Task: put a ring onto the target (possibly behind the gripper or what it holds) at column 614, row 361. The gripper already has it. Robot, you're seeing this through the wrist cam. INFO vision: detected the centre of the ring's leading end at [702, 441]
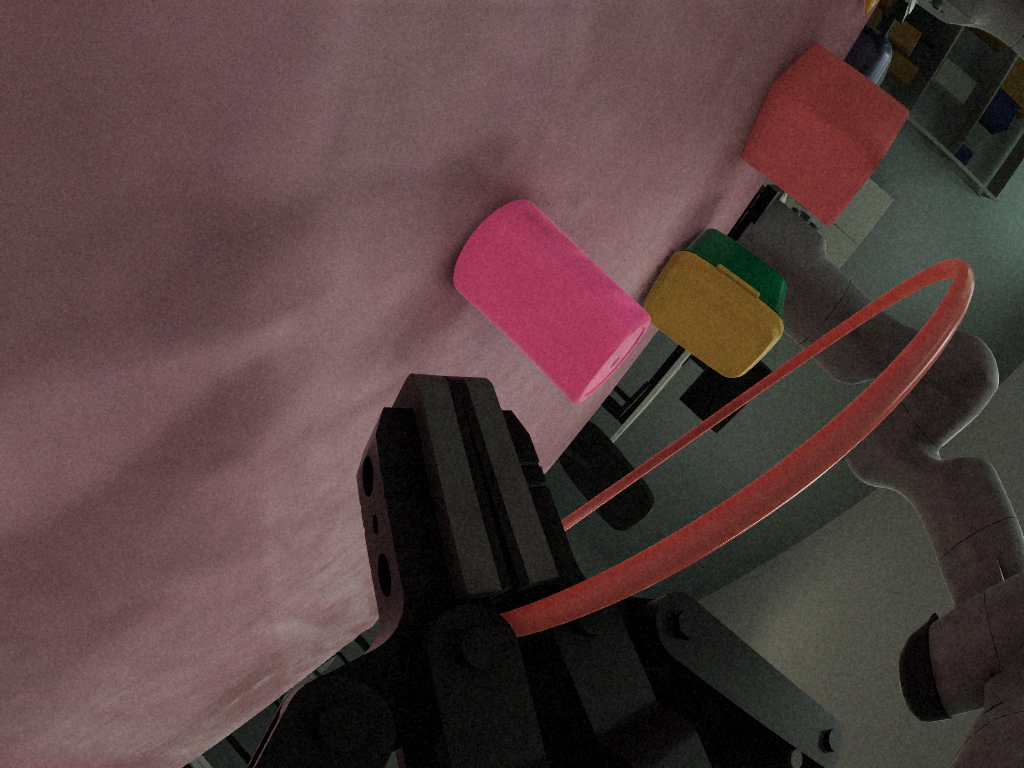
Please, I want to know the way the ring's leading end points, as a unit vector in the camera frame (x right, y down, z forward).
[-0.53, -0.82, 0.22]
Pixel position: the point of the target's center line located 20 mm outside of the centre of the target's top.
[677, 417]
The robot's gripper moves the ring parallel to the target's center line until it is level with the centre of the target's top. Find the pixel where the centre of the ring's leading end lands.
[615, 362]
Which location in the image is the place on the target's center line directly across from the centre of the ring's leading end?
[704, 442]
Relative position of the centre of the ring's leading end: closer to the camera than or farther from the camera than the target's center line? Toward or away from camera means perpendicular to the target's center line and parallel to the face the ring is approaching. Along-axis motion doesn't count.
Farther
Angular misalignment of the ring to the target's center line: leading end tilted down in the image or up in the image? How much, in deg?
Up, 13°
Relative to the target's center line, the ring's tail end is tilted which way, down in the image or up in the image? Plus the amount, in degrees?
Down, 13°
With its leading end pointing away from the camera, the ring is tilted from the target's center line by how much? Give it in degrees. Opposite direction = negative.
1
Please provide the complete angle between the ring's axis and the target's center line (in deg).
13°
